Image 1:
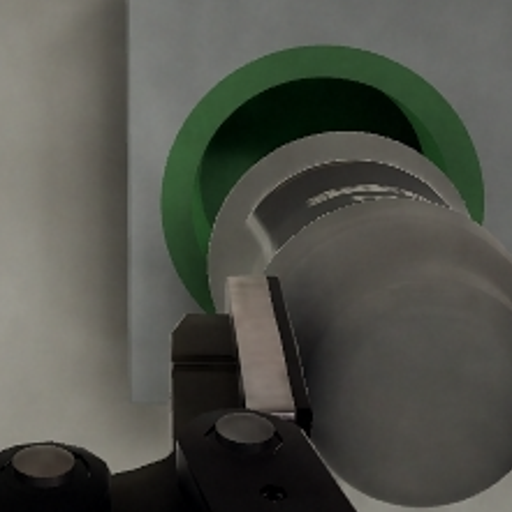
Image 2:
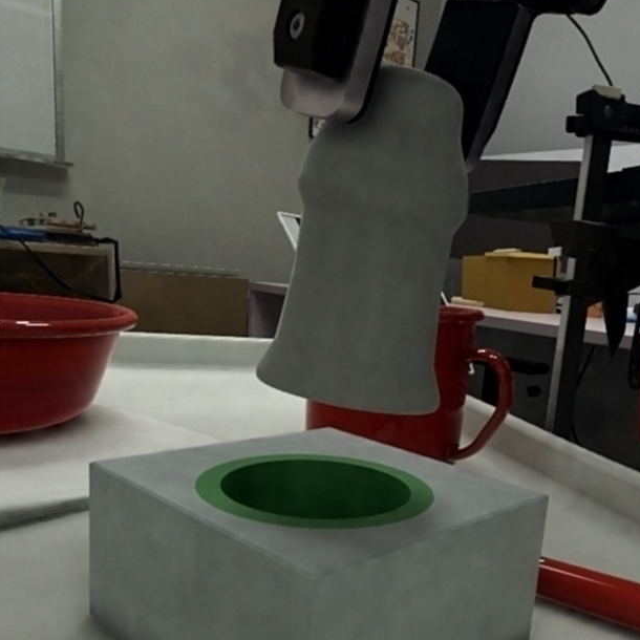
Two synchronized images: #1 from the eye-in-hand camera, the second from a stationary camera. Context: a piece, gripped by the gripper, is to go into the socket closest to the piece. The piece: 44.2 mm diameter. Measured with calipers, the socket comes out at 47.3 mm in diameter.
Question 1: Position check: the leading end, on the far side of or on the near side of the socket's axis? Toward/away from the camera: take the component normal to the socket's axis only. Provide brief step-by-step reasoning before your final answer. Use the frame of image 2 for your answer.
Leading end at [347, 392], socket at [317, 485]
Gap along the axis ≈ 24.9 mm
Pushed straight in, it lands at [340, 490]
Its miss has a component of 3.5 px to the near side
Scale that way ≈ 1.24 px/mm
Offset = 3.5 / 1.24 = 2.8 mm
=> Near side

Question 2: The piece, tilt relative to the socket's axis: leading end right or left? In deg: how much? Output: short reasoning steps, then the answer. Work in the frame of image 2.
Leading end at [347, 392]
50 mm back along its center line: [386, 178]
If it were straight, that would be at [364, 174]
The difference has a component of 22.5 px right
At about 4.42 px/mm, that's 22.5 / 4.42 = 5.1 mm
Its rear end leans asin(5.1 / 50) = 6° that way, so its leading end points left
=> Left, 6°

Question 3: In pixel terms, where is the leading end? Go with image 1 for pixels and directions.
[340, 261]

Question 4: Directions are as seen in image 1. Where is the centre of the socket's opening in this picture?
[320, 205]

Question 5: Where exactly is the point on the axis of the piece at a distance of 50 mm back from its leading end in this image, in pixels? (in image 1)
[395, 351]

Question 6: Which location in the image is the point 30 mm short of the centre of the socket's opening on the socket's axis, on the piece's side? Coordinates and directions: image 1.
[329, 230]

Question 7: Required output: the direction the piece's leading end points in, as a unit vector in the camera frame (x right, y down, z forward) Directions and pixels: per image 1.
[0.03, -0.20, 0.98]

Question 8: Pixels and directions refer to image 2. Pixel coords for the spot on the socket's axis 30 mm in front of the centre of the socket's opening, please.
[325, 367]

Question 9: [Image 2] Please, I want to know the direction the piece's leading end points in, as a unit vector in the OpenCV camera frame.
[-0.19, 0.96, 0.19]

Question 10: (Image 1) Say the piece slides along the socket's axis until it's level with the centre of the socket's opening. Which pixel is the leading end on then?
[332, 238]
